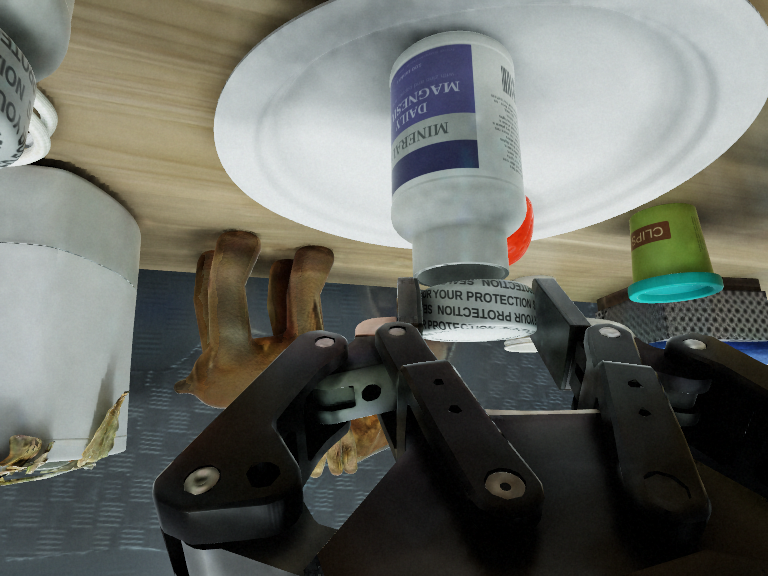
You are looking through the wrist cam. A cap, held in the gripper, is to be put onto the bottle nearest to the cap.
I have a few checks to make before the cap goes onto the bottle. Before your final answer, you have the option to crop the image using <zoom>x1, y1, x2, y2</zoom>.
<zoom>380, 200, 600, 420</zoom>
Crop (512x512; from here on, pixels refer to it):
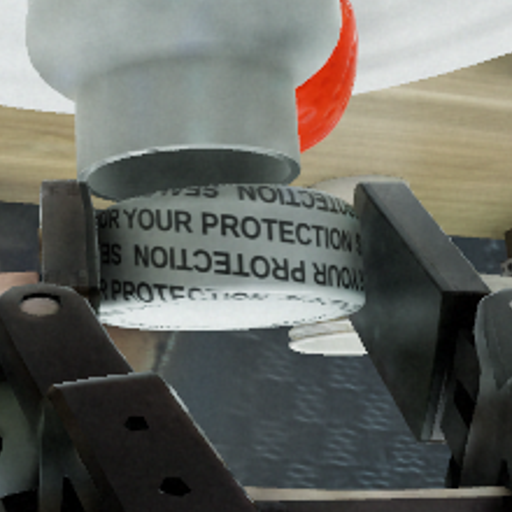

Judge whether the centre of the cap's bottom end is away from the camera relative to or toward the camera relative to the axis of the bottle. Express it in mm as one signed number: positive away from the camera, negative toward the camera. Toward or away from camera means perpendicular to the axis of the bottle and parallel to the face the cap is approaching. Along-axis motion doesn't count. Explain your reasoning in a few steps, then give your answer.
Leading end at (219, 213), bottle at (187, 179)
Gap along the axis ≈ 3.5 mm
Pushed straight on, it lands at (218, 190)
Its miss has a component of 13.3 px away from the camera
Scale that way ≈ 1.8 px/mm
Offset = 13.3 / 1.8 = 7.4 mm
Answer: 7.4

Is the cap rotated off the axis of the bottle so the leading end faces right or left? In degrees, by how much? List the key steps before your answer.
Leading end at (219, 213)
10 mm back along its center line: (223, 279)
If it were straight, that would be at (222, 279)
The difference has a component of 0.3 px right
At about 6.91 px/mm, that's 0.3 / 6.91 = 0.0 mm
Its tail end leans asin(0.0 / 10) = 0° that way
Answer: 0°

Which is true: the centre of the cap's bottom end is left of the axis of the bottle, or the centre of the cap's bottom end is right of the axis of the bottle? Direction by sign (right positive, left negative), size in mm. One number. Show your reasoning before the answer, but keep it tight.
Leading end at (219, 213), bottle at (187, 179)
Gap along the axis ≈ 3.5 mm
Pushed straight on, it lands at (218, 190)
Its miss has a component of 29.9 px right
Scale that way ≈ 6.89 px/mm
Offset = 29.9 / 6.89 = 4.3 mm
Answer: 4.3

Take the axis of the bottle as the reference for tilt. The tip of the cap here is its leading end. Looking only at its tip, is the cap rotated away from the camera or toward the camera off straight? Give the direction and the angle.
Toward the camera, 2°

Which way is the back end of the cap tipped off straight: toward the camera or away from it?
The back end is tipped away from the camera.

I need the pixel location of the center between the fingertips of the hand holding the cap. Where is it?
(214, 238)

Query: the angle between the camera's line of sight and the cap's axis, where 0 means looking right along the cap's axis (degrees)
78°

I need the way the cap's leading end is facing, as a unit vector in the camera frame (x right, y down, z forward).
[-0.01, -0.97, 0.23]
